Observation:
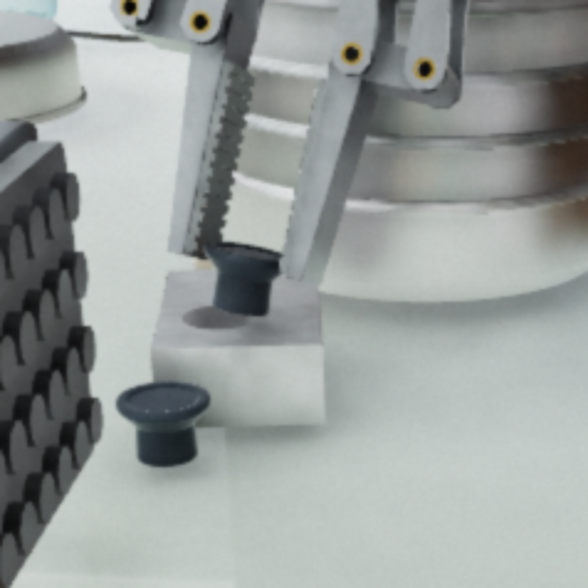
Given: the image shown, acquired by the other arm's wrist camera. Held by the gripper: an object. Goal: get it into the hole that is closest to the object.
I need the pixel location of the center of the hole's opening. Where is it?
(219, 317)

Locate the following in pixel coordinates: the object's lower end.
(239, 309)

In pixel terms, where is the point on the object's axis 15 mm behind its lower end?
(248, 257)

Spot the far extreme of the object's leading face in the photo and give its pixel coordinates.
(238, 303)

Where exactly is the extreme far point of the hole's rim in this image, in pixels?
(219, 305)

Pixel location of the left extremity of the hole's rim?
(181, 318)

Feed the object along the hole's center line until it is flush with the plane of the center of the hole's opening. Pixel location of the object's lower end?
(240, 327)

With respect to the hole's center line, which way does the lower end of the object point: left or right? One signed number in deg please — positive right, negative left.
-12

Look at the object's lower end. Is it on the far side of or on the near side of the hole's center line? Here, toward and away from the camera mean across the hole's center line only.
near side

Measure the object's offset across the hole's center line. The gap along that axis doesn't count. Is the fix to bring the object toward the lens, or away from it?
Away from the lens, 9.5 mm.

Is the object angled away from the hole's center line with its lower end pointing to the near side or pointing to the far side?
near side

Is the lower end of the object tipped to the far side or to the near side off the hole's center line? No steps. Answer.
near side
